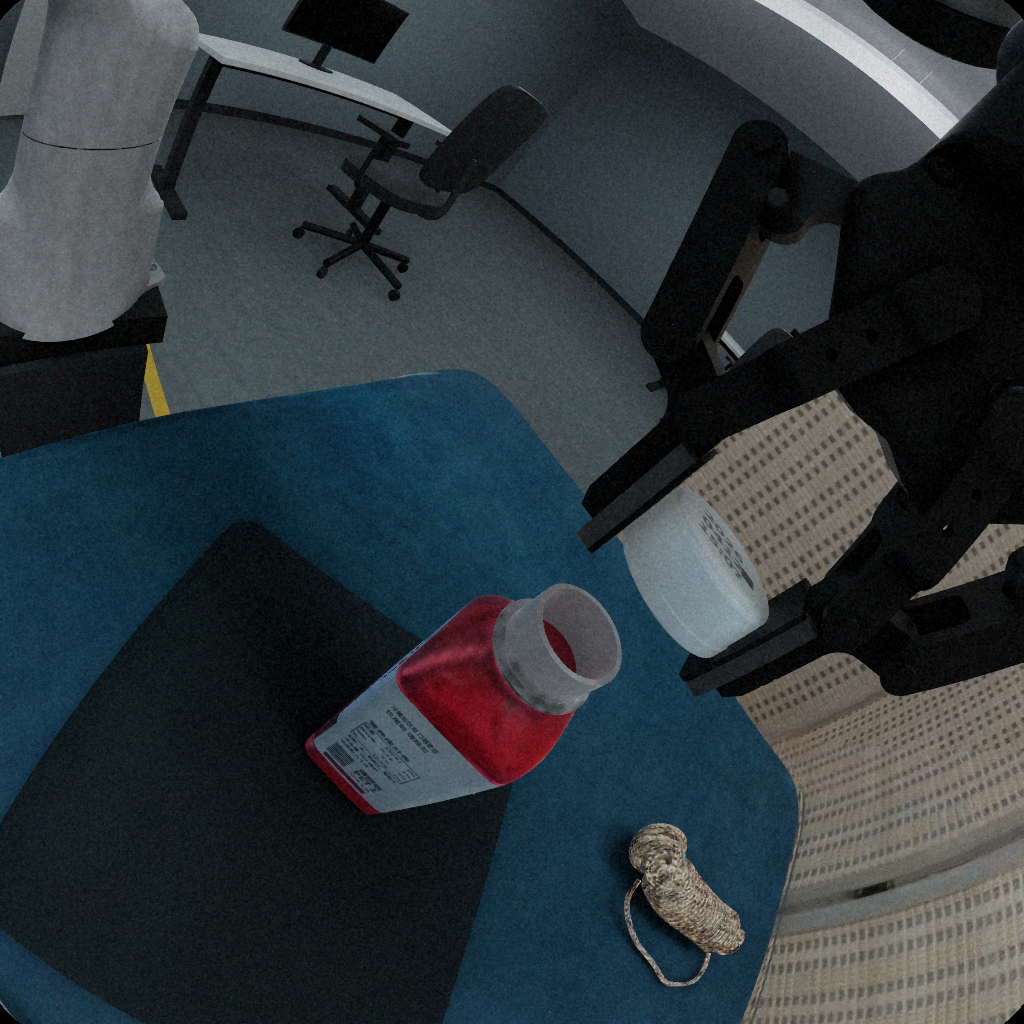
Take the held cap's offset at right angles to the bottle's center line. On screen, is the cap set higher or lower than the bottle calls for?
lower
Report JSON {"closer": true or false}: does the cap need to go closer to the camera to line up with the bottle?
{"closer": false}
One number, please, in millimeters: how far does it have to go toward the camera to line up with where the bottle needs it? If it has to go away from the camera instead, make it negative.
-2 mm
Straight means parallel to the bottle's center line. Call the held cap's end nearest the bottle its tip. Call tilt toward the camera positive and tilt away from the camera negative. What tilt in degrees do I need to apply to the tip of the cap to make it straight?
-6°
